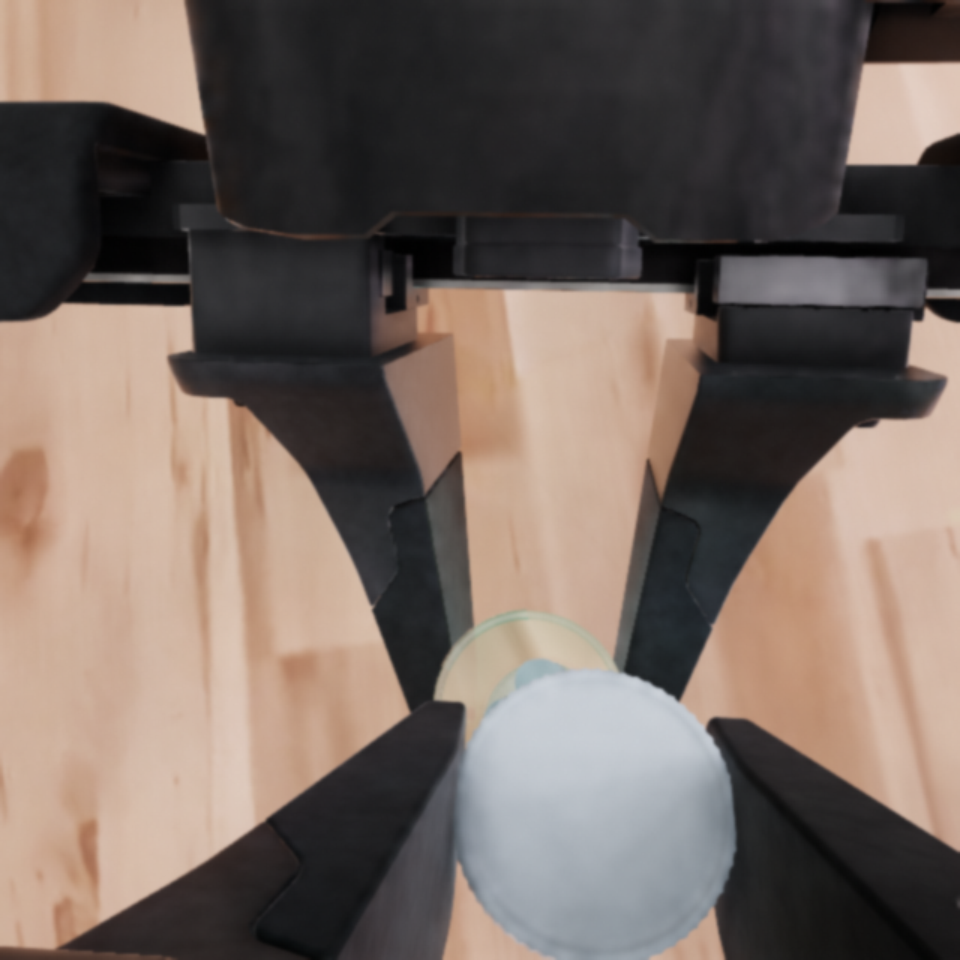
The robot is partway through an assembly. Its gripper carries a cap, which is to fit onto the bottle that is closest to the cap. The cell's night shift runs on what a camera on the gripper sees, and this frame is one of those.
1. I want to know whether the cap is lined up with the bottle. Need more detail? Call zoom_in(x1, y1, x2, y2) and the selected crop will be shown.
zoom_in(310, 440, 830, 960)
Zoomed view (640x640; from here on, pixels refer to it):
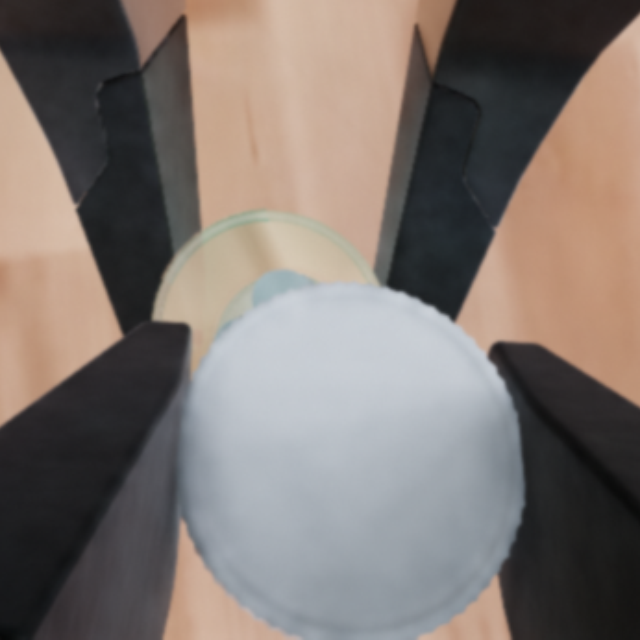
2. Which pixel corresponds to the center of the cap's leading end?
[342, 464]
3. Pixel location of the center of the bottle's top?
[269, 329]
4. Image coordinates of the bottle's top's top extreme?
[267, 209]
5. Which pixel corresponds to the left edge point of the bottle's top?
[149, 329]
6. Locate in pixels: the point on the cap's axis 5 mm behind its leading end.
[348, 455]
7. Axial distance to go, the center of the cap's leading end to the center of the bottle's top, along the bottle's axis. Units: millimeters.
Unclear from nearly end-on: about 13 to 26 mm. A look from the side would settle it.
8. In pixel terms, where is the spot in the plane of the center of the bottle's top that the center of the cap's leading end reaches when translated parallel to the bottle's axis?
[338, 453]
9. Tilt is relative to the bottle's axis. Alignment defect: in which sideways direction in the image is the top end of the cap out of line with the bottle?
Right
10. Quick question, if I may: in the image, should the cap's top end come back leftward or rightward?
It should come back 4° leftward.
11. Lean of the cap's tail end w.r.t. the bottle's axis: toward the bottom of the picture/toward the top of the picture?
Up
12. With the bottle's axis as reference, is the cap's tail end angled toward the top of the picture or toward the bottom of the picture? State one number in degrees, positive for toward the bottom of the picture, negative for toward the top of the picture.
-11
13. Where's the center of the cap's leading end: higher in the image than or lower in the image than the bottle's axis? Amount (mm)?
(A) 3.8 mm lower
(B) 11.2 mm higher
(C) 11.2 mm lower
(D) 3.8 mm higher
C
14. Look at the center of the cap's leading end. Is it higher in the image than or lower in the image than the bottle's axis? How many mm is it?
11.2 mm lower
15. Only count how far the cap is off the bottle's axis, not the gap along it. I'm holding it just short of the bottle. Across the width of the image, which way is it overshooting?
To the right.
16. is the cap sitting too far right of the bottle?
yes
